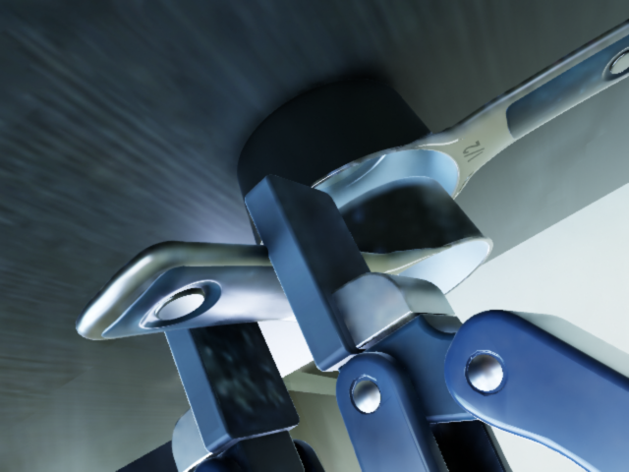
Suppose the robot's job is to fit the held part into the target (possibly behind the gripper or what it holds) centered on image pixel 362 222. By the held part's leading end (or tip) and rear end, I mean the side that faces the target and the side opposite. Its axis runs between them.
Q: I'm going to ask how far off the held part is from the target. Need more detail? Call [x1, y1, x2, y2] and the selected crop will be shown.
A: [170, 70, 560, 460]
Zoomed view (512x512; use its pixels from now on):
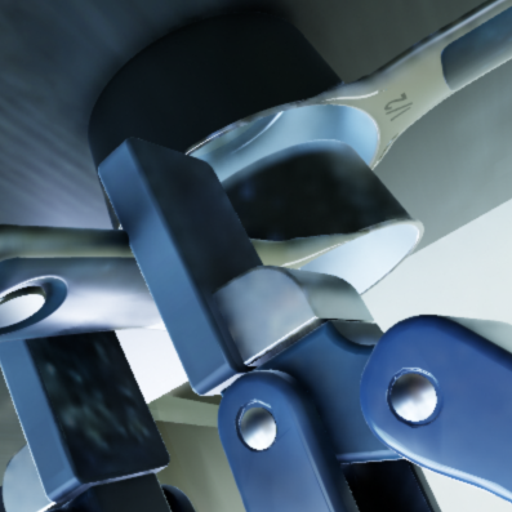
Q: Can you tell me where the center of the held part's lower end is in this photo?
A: [256, 208]
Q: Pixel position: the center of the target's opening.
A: [252, 200]
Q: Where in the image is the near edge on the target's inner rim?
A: [218, 138]
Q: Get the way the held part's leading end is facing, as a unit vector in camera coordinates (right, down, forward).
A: [-0.46, -0.80, 0.39]
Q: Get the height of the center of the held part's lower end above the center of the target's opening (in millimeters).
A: 5
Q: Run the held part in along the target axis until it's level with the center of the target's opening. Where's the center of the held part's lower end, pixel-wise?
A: [247, 192]
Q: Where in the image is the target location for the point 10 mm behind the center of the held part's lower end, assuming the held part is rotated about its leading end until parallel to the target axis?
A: [274, 242]
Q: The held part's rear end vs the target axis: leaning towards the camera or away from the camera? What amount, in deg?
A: 4° away
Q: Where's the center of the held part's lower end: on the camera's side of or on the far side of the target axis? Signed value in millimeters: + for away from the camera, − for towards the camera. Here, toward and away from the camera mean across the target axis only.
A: -5
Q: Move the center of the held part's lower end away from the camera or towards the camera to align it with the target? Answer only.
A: away
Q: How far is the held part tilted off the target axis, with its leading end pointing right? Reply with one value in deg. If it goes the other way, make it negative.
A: -4
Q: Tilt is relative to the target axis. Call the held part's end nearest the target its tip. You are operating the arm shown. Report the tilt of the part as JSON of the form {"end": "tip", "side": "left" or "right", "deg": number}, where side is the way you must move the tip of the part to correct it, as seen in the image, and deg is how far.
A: {"end": "tip", "side": "right", "deg": 4}
